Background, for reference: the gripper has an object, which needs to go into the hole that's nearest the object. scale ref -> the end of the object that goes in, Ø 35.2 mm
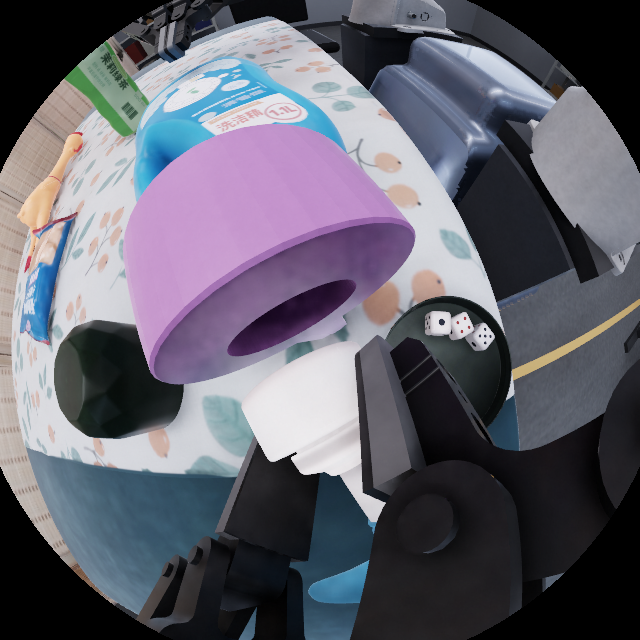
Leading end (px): (302, 380)
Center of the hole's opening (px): (294, 322)
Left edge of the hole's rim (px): (231, 356)
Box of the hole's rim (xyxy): [227, 279, 355, 356]
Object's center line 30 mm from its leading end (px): (362, 477)
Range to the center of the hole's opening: 6.3 cm
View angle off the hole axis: 77°
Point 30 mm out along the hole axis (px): (351, 423)
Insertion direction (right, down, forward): [-0.49, -0.85, 0.18]

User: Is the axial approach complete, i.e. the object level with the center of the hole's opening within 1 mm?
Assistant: No
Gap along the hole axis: 14.2 mm
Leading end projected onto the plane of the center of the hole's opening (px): (277, 334)

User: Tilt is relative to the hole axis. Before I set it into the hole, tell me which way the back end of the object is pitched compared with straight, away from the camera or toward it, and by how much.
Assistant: Toward the camera by 15°

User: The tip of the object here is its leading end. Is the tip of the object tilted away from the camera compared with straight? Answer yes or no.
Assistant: yes

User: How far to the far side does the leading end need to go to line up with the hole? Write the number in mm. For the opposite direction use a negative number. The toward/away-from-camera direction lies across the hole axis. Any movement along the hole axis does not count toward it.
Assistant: -3.9

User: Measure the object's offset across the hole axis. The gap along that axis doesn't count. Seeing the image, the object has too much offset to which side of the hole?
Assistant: The left

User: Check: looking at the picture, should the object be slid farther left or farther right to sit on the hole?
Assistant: Farther right
